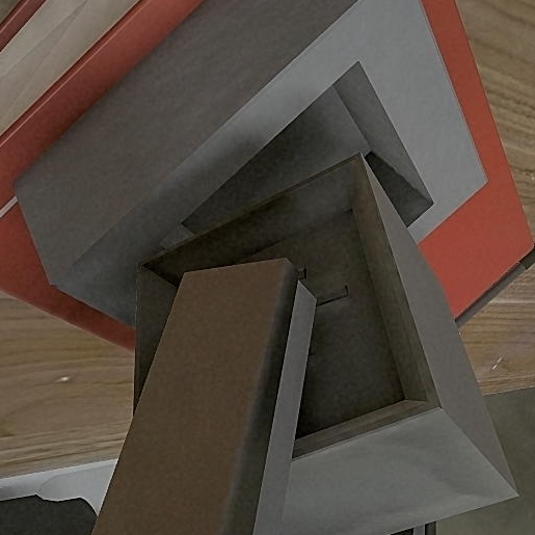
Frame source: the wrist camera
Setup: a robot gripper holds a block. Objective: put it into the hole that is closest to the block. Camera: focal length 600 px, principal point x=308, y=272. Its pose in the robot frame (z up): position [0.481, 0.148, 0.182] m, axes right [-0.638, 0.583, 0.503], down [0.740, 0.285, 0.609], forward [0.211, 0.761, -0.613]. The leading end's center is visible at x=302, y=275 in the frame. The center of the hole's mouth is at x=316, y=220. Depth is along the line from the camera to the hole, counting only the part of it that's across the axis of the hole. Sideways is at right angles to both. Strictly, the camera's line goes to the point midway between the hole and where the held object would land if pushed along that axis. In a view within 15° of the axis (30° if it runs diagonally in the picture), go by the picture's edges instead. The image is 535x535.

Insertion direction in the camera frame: [-0.50, -0.61, 0.61]
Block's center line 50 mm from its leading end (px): x=342, y=483
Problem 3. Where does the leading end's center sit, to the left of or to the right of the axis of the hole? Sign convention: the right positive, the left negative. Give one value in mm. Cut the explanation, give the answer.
-11
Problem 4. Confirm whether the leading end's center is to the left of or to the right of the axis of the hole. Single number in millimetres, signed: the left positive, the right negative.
11
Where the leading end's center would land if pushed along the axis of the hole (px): x=275, y=242
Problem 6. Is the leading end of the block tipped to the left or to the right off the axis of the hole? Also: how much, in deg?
Right, 21.8°
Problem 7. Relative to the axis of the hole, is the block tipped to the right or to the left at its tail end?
Left
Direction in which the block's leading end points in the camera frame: [-0.15, -0.77, 0.62]
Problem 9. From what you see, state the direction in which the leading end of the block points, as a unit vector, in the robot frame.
[-0.34, 0.16, -0.93]
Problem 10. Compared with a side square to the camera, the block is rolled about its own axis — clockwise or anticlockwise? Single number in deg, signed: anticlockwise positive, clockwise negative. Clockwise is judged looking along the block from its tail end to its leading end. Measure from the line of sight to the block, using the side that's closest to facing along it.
21.3
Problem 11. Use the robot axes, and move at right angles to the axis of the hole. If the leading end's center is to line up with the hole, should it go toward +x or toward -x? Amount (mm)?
-x, 10 mm
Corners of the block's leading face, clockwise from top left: x=136, y=262, x=359, y=151, x=442, y=286, x=264, y=360
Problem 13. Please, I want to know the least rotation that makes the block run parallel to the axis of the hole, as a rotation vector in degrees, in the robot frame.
[-9, -20, 0]
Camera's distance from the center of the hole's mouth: 15.5 cm
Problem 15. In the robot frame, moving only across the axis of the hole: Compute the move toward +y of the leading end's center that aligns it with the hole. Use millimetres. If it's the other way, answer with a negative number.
6
